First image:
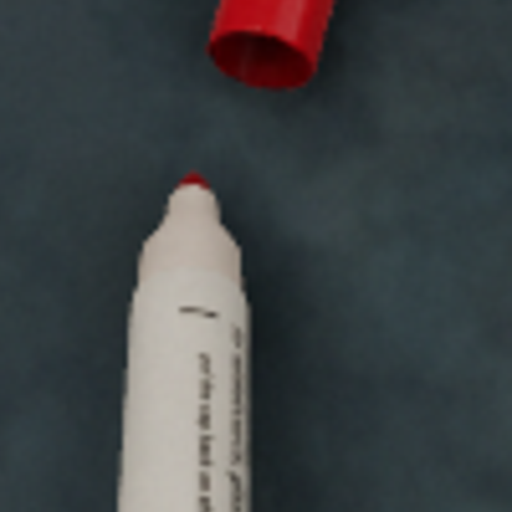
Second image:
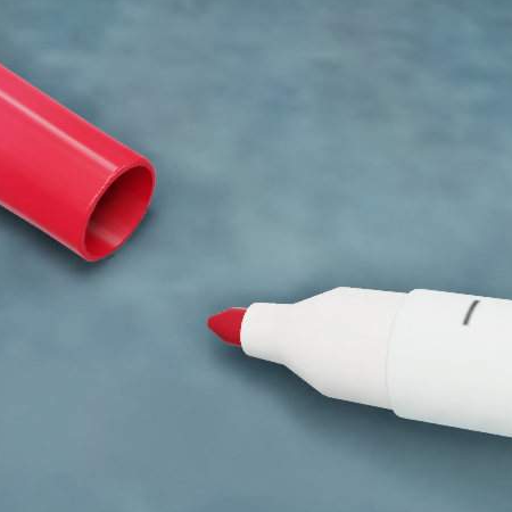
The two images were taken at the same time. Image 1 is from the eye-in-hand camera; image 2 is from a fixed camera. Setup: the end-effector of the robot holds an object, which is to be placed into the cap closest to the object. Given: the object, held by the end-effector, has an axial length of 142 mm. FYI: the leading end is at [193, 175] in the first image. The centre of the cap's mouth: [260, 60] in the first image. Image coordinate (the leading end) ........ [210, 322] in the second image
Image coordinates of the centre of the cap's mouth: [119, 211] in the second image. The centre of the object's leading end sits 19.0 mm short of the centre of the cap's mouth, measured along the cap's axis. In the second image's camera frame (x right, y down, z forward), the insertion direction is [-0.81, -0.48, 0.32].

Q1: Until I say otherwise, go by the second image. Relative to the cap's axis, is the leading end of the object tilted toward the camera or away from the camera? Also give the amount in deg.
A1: away, 13°
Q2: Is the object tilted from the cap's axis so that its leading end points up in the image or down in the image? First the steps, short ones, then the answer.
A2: Leading end at [210, 322]
30 mm back along its center line: [442, 357]
If it were straight, that would be at [418, 458]
The difference has a component of 97.0 px up in the image
At about 8.9 px/mm, that's 97.0 / 8.9 = 10.9 mm
Its rear end leans asin(10.9 / 30) = 21° that way, so its leading end points down in the image
=> down
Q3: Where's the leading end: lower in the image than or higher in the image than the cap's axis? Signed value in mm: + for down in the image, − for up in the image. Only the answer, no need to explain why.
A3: 5.5
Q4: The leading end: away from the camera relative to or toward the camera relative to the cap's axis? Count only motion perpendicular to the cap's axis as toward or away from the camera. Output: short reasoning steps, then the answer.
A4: The second image: leading end at [210, 322], cap at [119, 211]
The first image: leading end at [193, 175], cap at [260, 60]
Let g be the gap along the axis, d the offset away from the second image's camera, and s the offset downward in the second image
s ≈ 5.5 mm
In the second image it looks 16.8 mm out along the axis: 0.9 g + 0.43 d - 0.01 s = 16.8
In the first image it looks -4.8 mm across the axis (right is positive): 0.61 d - 0.79 s = -4.8
Solving: g = 19.1 mm, d = -0.7 mm
=> toward
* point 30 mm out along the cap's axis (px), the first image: [211, 246]
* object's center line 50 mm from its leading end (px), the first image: [185, 452]
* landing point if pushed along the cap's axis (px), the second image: [93, 245]
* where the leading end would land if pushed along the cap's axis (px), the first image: [224, 62]
